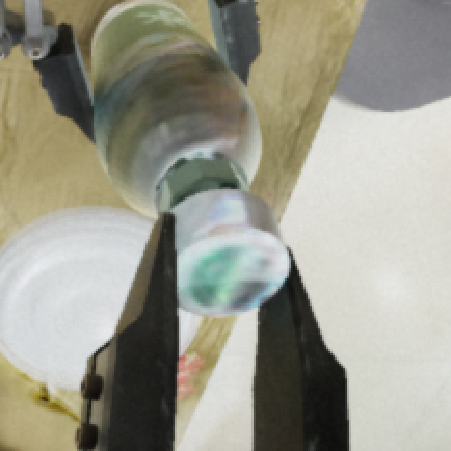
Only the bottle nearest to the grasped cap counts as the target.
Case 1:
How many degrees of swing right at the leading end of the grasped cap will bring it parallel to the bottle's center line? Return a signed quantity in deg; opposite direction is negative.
-7
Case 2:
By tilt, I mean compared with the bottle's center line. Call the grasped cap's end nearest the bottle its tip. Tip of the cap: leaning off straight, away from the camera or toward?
Toward
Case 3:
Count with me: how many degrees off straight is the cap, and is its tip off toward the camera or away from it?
9 degrees, toward the camera.
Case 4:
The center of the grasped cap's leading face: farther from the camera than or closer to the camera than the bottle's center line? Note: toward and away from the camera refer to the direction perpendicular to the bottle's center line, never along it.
closer
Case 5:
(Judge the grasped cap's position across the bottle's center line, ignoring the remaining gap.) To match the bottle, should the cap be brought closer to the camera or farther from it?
Farther
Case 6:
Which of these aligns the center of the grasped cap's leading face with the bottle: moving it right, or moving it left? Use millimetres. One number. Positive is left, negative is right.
-0.2
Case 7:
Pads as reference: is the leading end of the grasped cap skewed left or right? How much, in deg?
0°
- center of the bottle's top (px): (211, 216)
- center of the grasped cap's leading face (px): (217, 235)
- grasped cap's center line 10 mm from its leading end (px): (224, 264)
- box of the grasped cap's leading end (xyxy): [156, 187, 277, 276]
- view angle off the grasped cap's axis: 45°
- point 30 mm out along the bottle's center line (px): (238, 286)
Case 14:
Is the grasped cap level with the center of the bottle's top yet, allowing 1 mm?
no
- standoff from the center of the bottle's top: 13.1 mm
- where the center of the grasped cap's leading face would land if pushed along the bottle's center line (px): (207, 207)
